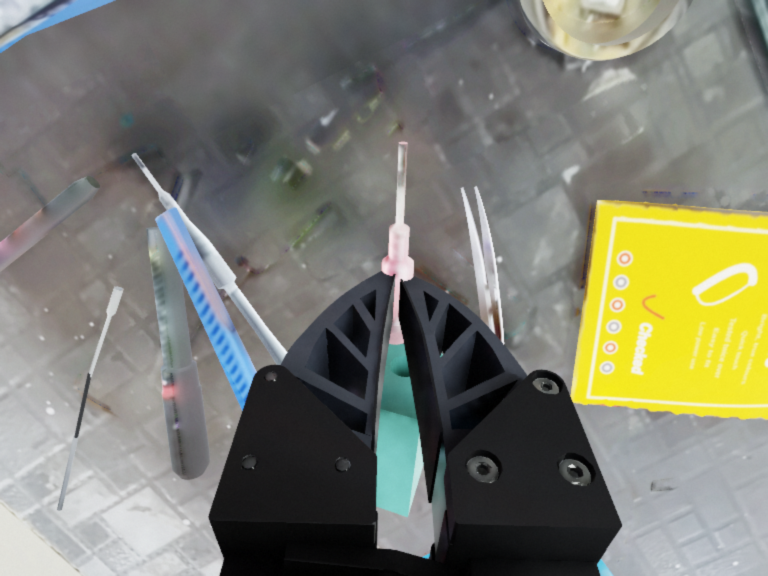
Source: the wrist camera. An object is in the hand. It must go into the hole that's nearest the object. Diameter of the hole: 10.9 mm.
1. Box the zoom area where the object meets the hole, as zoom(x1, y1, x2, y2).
zoom(300, 190, 520, 410)
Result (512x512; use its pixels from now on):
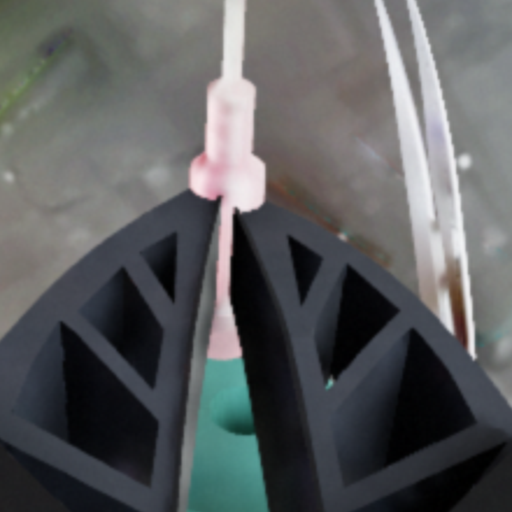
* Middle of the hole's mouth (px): x=243, y=410
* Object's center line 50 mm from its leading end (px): x=234, y=17
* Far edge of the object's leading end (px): x=222, y=316
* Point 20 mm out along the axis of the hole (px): x=252, y=311
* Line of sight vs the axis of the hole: 46°
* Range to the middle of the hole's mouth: 17.4 cm
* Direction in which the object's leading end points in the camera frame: [-0.02, 0.83, 0.55]
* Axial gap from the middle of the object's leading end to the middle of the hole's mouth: 17.3 mm
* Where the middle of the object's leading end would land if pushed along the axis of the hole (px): x=214, y=422

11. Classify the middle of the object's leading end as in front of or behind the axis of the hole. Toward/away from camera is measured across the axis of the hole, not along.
In front

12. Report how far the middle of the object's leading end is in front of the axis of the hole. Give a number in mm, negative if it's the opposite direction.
3.3

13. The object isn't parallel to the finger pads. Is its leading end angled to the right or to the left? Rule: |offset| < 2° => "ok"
ok

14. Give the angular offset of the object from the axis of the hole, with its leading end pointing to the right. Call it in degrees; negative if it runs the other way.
1

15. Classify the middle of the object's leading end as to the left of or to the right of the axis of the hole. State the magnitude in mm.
Left, 4.4 mm
